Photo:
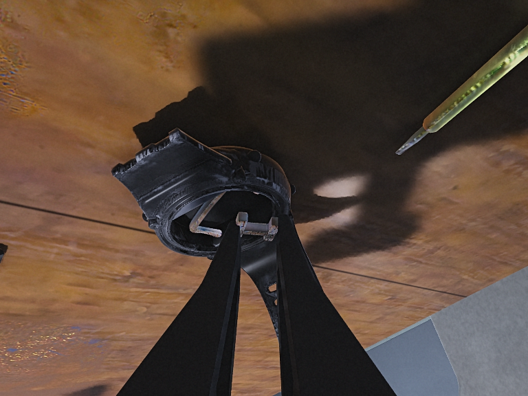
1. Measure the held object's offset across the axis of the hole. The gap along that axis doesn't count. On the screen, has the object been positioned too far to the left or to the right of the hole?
It has been positioned too far to the right.
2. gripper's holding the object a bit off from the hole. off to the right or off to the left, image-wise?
to the right
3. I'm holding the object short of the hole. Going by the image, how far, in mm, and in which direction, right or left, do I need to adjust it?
10.2 mm, left
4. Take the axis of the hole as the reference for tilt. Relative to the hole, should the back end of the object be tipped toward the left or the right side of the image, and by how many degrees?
Toward the right side, 13 degrees
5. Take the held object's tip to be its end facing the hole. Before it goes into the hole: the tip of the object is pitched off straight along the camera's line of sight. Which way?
Toward the lens
